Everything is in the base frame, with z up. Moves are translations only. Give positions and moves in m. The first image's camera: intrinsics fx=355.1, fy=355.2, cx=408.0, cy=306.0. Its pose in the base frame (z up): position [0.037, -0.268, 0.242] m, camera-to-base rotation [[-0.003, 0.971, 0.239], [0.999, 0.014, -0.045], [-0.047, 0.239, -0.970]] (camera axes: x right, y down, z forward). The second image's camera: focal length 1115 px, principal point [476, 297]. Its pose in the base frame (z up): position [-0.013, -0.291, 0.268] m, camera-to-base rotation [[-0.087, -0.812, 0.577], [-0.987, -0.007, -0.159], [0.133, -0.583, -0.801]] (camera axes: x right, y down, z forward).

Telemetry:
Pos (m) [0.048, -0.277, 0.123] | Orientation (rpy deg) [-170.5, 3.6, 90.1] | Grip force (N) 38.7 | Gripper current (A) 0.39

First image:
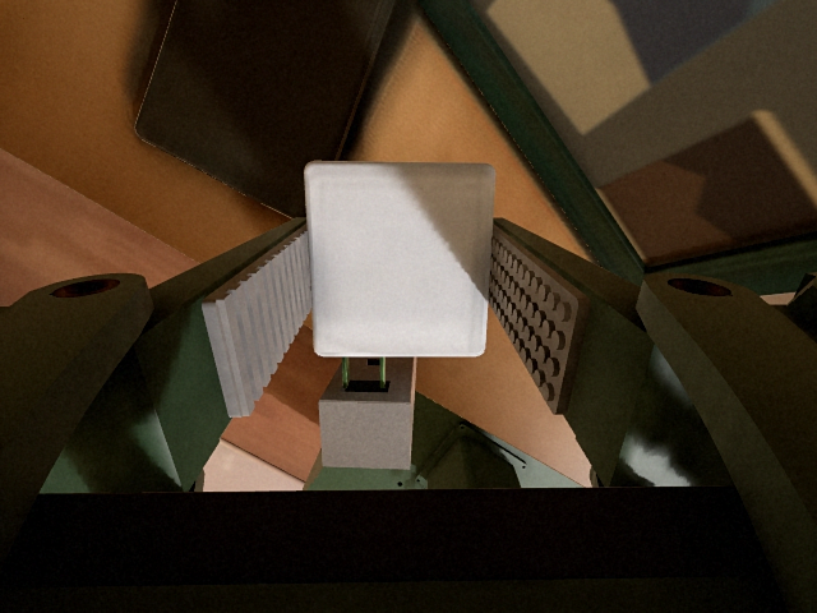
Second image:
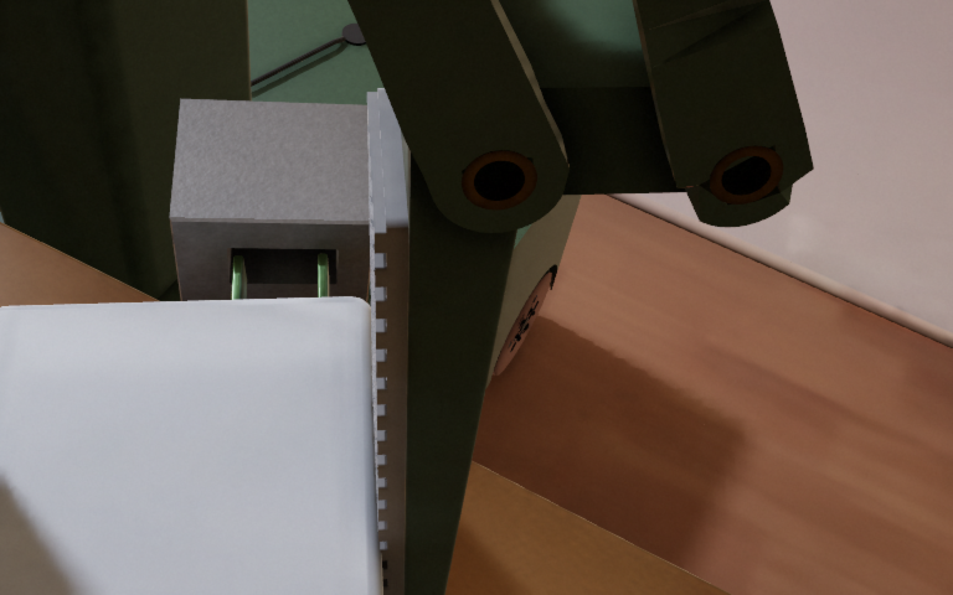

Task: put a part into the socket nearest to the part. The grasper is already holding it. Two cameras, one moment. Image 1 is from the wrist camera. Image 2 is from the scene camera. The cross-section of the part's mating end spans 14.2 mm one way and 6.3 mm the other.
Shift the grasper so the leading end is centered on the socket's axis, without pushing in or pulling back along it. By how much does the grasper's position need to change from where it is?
[0.000, 0.000, -0.003]
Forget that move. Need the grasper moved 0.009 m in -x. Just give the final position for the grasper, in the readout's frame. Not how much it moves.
[0.039, -0.277, 0.123]
